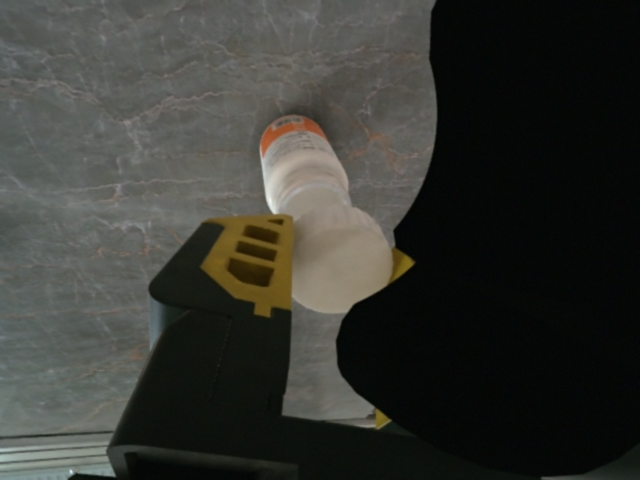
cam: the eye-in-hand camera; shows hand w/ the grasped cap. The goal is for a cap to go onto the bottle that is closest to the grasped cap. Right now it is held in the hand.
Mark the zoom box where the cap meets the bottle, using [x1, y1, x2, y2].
[250, 150, 430, 330]
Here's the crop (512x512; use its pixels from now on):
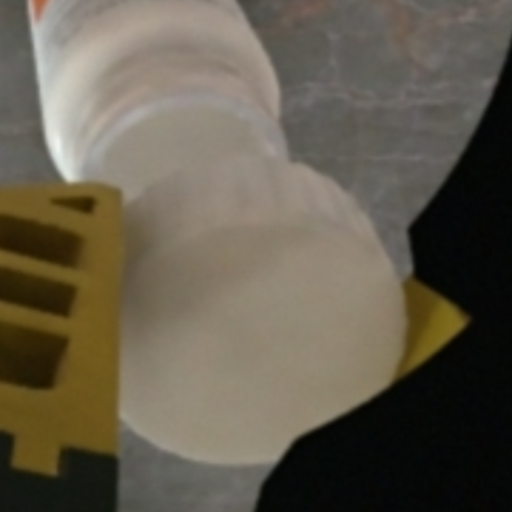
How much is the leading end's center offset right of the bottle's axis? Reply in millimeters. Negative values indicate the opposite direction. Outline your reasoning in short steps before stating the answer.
Leading end at (238, 288), bottle at (187, 188)
Gap along the axis ≈ 27.1 mm
Pushed straight on, it lands at (202, 182)
Its miss has a component of 16.2 px right
Scale that way ≈ 6.02 px/mm
Offset = 16.2 / 6.02 = 2.7 mm
=> 2.7
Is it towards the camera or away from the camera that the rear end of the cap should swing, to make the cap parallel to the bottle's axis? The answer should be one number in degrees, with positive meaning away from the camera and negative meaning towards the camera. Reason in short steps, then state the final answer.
If it were straight, the cap would be seen about 43° from end-on
It's seen about 33° from end-on
Its rear end leans 43 - 33 = 10° towards the camera, so its leading end points away from the camera
=> 10
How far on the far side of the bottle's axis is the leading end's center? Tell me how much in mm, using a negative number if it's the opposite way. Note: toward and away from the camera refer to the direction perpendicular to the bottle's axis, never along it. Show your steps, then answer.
Leading end at (238, 288), bottle at (187, 188)
Gap along the axis ≈ 27.1 mm
Pushed straight on, it lands at (202, 182)
Its miss has a component of 1.4 px towards the camera
Scale that way ≈ 4.86 px/mm
Offset = 1.4 / 4.86 = 0.3 mm
=> -0.3
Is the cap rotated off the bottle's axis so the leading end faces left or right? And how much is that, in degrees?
right, 3°
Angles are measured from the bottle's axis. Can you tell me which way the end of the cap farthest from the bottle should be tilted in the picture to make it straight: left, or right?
Right
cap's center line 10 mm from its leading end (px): (247, 327)
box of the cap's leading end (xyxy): [91, 154, 381, 401]
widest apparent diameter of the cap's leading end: 291 px
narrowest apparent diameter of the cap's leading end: 244 px
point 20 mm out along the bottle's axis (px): (211, 264)
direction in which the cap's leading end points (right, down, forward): [-0.08, -0.50, 0.86]
